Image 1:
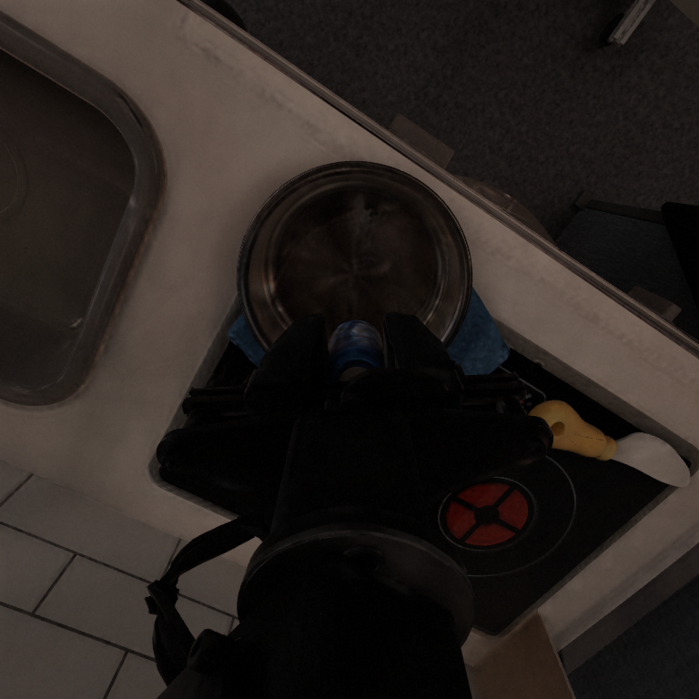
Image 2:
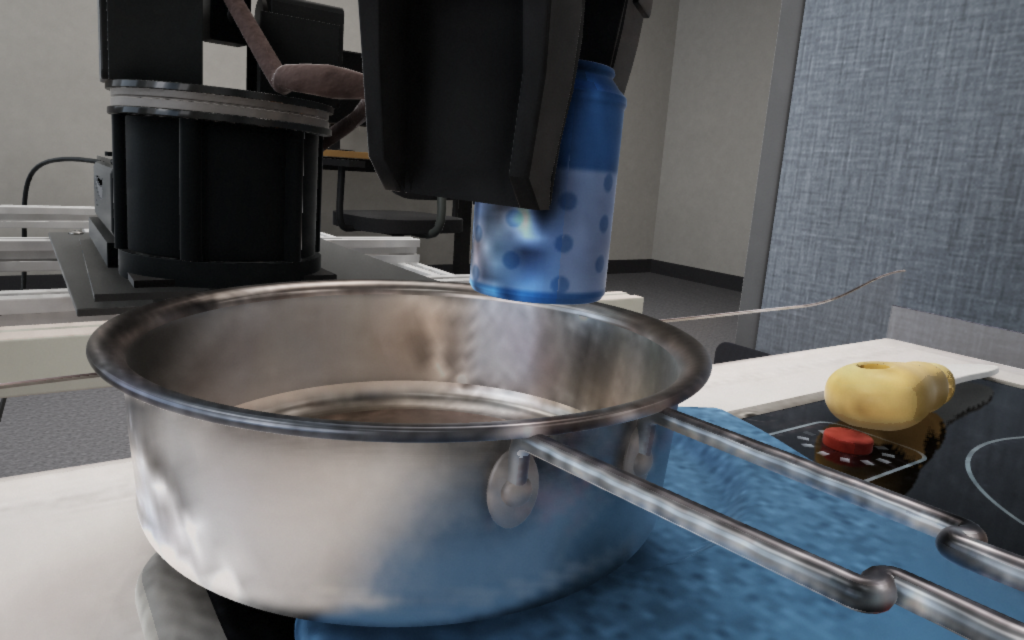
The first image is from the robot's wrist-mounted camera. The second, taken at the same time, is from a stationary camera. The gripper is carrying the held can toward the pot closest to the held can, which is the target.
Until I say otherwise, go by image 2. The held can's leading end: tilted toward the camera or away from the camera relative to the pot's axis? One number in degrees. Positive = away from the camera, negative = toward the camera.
-1
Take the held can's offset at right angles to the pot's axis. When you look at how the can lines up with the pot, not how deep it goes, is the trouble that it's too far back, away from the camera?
No
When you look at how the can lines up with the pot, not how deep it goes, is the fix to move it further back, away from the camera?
Yes
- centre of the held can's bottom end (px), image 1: (355, 343)
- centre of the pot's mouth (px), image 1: (353, 288)
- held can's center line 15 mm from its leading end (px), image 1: (356, 358)
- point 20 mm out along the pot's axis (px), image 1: (353, 302)
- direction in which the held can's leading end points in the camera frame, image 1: [0.01, -0.40, 0.92]
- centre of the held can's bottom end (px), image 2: (536, 292)
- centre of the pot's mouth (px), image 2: (415, 326)
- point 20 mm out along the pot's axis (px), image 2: (419, 210)
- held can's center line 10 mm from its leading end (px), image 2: (541, 229)
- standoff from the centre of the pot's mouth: 8.7 mm
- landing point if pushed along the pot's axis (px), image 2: (532, 345)
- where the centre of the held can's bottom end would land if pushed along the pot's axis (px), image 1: (356, 336)
